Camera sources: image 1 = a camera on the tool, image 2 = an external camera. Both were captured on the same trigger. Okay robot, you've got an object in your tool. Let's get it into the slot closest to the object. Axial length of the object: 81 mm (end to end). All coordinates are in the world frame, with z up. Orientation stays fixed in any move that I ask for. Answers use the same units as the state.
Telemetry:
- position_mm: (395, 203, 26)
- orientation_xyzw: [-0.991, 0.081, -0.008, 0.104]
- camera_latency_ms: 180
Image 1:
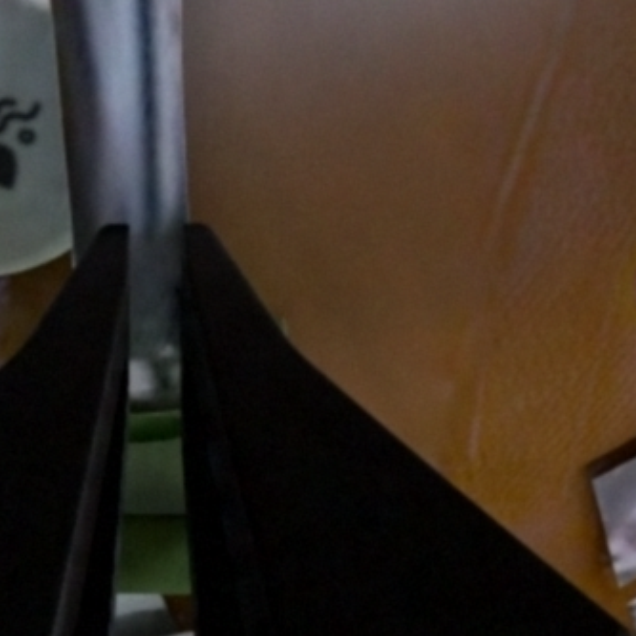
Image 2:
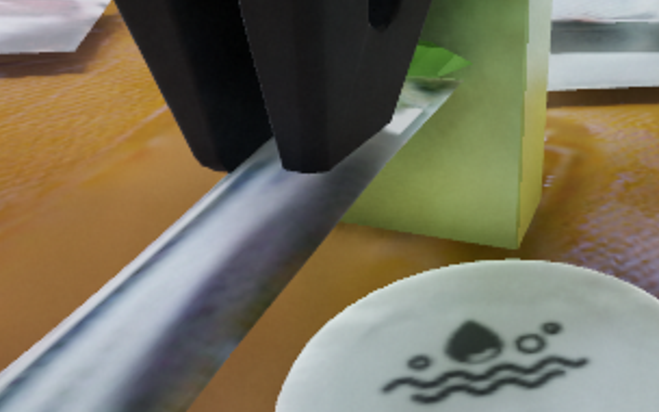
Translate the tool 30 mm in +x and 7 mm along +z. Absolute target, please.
(425, 203, 33)
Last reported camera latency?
180 ms
